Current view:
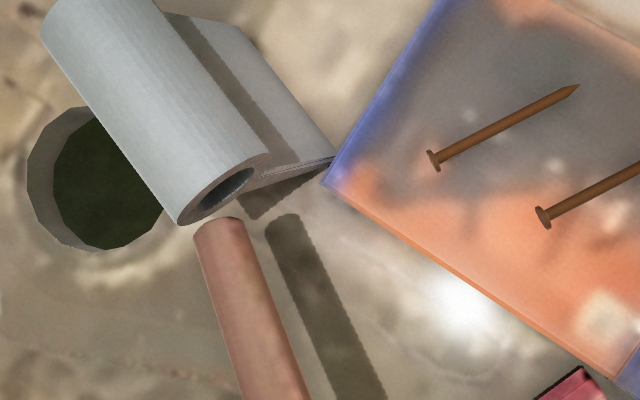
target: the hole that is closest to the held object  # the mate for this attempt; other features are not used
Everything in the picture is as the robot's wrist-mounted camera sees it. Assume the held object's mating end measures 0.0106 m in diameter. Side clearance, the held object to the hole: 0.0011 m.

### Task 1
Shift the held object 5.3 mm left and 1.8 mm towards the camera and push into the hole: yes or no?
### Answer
No. That move goes the wrong way. Tilt the held object's rear end 15.5° right and 14.1° away from the camera, pivoting on its leading end. Move the held object 5.3 mm right and 1.8 mm towards the camera. Then guide it straight in.
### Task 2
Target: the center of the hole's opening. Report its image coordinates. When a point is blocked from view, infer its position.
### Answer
[225, 189]
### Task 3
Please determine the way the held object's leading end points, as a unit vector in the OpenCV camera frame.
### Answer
[-0.36, -0.85, 0.40]
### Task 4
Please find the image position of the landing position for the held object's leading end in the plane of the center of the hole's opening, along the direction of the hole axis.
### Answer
[203, 209]
